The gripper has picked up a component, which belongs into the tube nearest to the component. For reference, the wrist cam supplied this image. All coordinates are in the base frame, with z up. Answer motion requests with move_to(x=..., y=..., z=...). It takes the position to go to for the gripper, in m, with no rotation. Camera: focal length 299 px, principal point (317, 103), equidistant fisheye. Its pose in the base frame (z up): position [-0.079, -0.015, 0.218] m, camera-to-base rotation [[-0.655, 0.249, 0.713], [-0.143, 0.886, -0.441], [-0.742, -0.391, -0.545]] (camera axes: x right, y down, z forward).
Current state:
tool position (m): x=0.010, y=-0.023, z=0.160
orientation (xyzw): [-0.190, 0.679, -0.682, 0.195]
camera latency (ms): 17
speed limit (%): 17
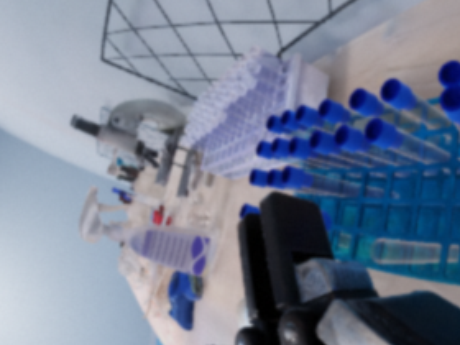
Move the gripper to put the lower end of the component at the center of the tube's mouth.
move_to(x=0.007, y=-0.014, z=0.125)

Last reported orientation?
[-0.190, 0.679, -0.682, 0.195]
